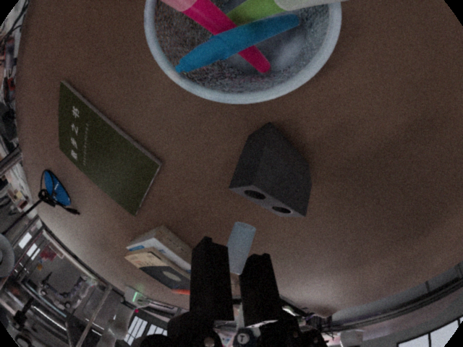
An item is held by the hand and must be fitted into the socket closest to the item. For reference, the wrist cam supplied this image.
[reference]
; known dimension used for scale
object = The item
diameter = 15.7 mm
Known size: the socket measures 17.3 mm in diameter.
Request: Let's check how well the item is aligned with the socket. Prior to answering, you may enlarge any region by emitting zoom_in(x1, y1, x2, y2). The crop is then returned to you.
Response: zoom_in(200, 160, 320, 280)
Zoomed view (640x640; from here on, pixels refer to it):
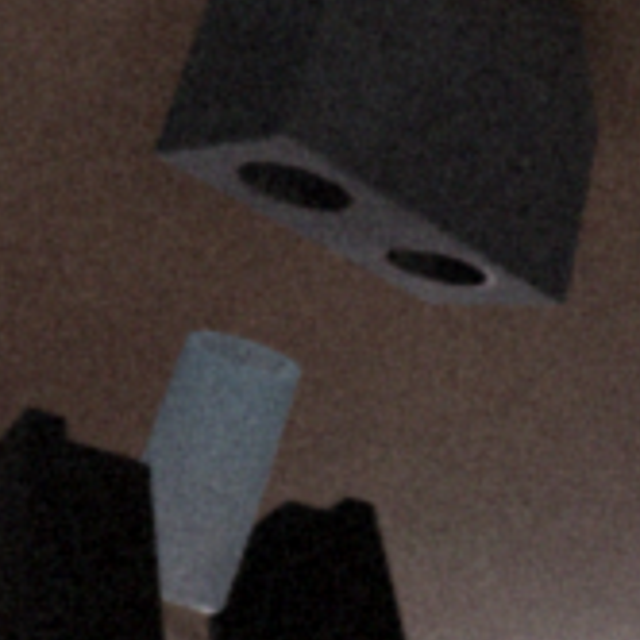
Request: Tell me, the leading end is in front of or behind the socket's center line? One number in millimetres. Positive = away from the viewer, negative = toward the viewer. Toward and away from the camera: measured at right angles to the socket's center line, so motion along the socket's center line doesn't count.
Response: -8.5
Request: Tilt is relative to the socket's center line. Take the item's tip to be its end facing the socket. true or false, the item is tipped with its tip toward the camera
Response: false
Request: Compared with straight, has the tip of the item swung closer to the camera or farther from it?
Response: farther
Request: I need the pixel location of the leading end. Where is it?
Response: (243, 354)
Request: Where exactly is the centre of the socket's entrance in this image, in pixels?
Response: (294, 187)
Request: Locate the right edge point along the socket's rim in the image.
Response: (353, 204)
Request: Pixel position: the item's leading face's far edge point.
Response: (238, 367)
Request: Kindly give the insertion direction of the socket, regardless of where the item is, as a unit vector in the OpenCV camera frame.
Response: [0.32, -0.87, 0.37]
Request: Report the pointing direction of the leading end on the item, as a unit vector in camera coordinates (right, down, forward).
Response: [0.33, -0.82, 0.46]
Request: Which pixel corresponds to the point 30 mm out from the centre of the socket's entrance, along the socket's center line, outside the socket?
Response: (231, 387)
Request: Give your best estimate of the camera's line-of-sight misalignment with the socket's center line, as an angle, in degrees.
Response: 72.3
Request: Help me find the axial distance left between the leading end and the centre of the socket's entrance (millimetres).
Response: 26.4
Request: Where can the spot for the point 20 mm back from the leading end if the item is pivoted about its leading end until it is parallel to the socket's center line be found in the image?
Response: (193, 502)
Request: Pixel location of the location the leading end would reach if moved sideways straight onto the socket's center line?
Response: (239, 362)
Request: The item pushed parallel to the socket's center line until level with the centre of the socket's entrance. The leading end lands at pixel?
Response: (301, 169)
